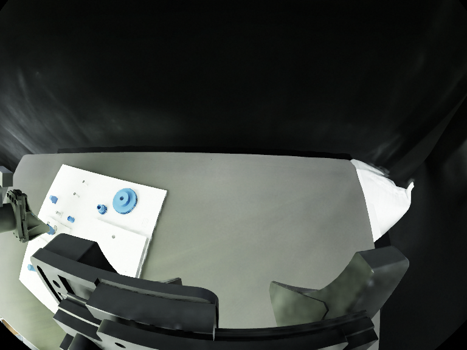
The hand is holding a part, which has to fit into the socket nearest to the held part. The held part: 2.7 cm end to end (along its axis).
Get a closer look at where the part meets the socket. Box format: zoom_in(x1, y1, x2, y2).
zoom_in(0, 180, 100, 280)
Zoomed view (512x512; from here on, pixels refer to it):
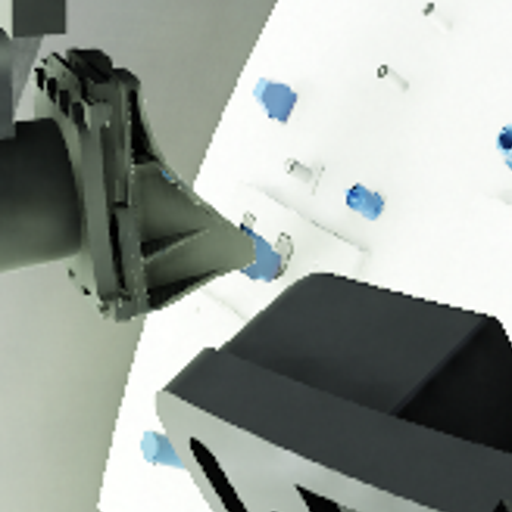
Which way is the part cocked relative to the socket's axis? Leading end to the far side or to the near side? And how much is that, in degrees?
Hard to tell from this view: somewhere between 27 degrees to the near side and 4 degrees to the far side. I'd look again from closer, or from another side.
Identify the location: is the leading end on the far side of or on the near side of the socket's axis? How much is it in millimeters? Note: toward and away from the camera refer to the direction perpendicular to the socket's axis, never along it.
Can't tell exactly from this view: somewhere between 13.0 mm to the near side and 1.0 mm to the near side. I'd look again from closer, or from another side.
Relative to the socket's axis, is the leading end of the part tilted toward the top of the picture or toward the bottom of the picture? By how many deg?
Unclear from this view: probably between 8 degrees up and 23 degrees down. I'd look again from closer, or from another side.
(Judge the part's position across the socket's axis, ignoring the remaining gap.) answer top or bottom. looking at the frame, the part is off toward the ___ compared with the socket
bottom
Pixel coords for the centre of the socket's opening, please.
[280, 257]
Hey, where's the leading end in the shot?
[273, 268]
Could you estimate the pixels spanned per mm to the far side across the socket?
1.2
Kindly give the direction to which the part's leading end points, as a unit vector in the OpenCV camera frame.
[0.02, 0.59, 0.80]
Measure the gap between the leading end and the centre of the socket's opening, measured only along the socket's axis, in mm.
6.7 mm
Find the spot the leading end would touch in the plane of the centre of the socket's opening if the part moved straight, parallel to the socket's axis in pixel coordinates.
[281, 272]
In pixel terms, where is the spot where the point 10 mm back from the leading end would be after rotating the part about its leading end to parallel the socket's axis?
[259, 261]
